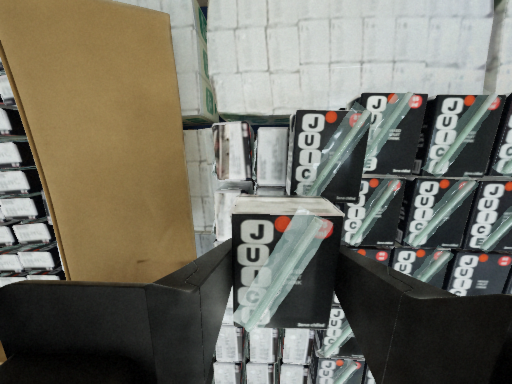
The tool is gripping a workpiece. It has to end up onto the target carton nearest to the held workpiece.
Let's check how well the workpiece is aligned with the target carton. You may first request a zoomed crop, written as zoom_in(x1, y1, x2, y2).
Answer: zoom_in(210, 130, 380, 300)
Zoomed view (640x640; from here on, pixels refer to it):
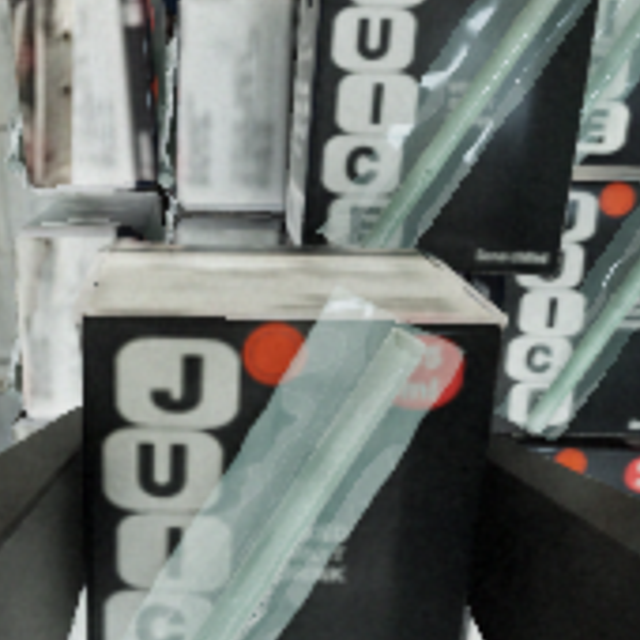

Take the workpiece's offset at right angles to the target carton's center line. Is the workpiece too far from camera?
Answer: No

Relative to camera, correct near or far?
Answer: Far

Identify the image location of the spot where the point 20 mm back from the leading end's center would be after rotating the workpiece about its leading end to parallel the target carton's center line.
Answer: (262,488)

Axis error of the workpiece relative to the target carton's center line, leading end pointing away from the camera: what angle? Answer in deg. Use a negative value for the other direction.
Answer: -2

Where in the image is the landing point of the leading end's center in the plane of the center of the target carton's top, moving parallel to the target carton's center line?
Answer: (241,309)

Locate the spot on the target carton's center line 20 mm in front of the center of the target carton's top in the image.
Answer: (237,353)

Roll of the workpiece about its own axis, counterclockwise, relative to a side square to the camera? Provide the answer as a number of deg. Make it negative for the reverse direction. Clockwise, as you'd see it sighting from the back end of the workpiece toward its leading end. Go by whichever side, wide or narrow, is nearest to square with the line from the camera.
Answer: -12

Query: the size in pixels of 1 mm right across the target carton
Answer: 4.2

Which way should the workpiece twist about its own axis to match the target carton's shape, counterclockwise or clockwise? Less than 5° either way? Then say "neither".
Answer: neither

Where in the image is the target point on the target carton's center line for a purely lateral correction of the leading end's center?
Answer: (244,437)

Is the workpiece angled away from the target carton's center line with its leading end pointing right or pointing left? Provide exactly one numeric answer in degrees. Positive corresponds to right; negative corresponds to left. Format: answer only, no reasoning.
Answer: -2

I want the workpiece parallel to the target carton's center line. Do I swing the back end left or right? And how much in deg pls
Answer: left, 2°

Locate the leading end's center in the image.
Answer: (254,419)

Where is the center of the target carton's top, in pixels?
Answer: (234,322)

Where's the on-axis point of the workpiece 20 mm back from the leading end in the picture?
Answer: (268,492)

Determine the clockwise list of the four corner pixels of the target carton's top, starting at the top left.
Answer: (172,217), (308,223), (293,421), (166,414)

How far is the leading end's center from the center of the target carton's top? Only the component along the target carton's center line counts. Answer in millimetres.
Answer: Unclear at this size: probably 40 to 58 mm. A closer look would settle it.

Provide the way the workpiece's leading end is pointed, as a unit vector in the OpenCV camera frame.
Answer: [0.02, -0.25, 0.97]
